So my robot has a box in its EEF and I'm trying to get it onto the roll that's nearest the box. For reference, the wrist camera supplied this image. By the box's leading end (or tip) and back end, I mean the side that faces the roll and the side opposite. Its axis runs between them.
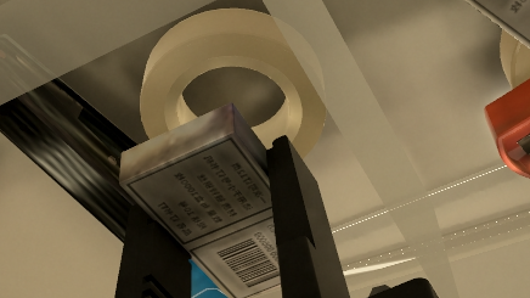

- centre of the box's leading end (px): (232, 196)
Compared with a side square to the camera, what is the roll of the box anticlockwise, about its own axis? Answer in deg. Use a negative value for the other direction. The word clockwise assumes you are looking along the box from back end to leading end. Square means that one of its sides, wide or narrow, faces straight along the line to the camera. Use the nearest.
27
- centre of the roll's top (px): (233, 115)
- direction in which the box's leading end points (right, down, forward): [-0.09, -0.68, 0.73]
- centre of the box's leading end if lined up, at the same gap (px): (232, 163)
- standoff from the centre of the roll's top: 19 mm
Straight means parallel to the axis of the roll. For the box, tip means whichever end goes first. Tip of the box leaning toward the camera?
Yes
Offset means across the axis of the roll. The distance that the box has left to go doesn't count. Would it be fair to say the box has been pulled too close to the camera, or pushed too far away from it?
pushed
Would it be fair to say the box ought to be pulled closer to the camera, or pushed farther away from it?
pulled
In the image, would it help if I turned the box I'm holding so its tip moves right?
Yes
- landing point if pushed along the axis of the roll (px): (233, 146)
